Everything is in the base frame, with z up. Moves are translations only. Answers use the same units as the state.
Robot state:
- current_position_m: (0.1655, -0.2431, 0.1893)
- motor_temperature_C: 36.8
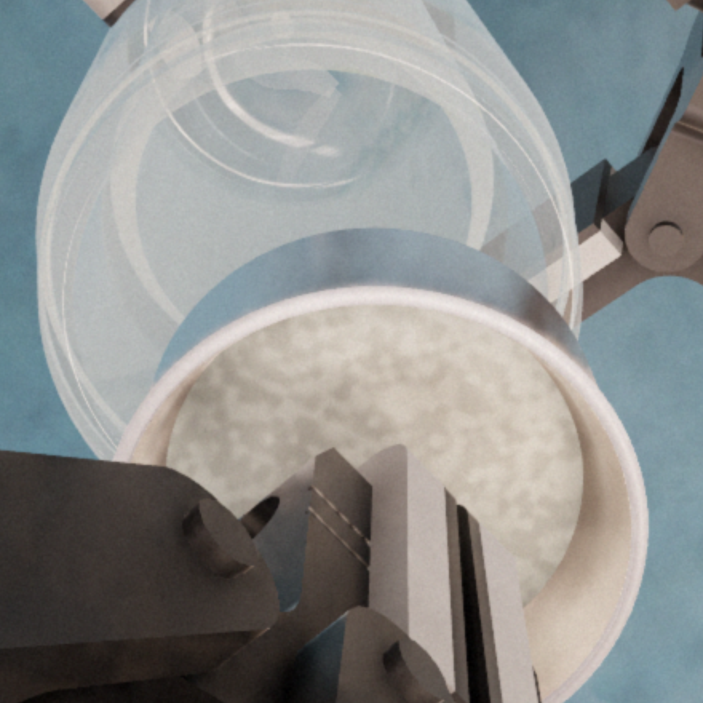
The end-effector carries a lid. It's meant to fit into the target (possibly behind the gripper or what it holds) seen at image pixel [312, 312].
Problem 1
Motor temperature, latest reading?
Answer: 36.8 C

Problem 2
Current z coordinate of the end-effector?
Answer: 0.1893 m
